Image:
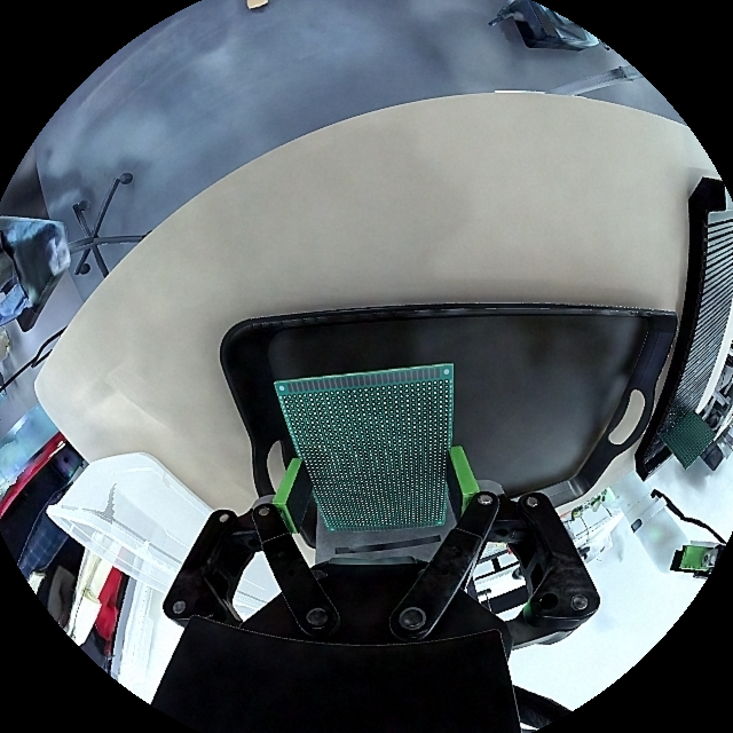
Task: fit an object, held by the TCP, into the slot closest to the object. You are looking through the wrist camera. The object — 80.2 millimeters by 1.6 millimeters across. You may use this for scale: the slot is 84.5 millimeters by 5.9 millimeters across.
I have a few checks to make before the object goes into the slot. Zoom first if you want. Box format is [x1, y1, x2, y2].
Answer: [250, 360, 530, 640]
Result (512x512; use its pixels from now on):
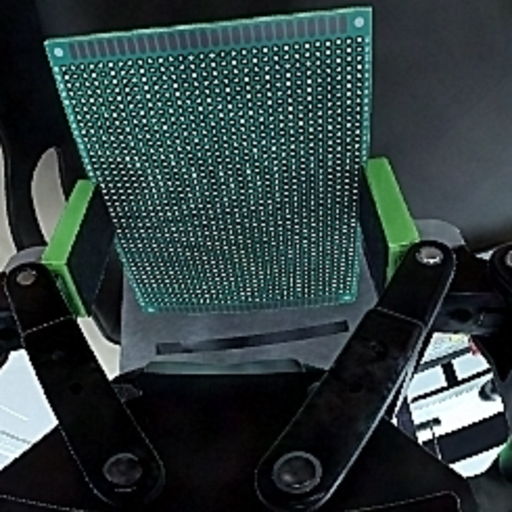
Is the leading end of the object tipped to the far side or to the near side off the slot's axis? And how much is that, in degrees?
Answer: 7.8 deg to the near side
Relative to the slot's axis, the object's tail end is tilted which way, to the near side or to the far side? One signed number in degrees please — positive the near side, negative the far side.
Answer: -7.8
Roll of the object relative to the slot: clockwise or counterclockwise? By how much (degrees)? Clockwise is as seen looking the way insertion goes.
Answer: 5.0 deg clockwise
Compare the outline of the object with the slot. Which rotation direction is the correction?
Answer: Counterclockwise
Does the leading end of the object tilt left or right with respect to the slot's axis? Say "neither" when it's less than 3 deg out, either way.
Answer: neither
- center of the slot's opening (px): [252, 341]
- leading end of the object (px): [248, 310]
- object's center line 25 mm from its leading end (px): [242, 273]
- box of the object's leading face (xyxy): [144, 297, 354, 314]
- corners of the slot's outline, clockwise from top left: [155, 343], [347, 319], [349, 331], [155, 354]
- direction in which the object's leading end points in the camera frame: [0.13, 0.91, 0.40]
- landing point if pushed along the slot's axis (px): [252, 341]
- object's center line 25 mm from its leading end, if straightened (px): [244, 281]
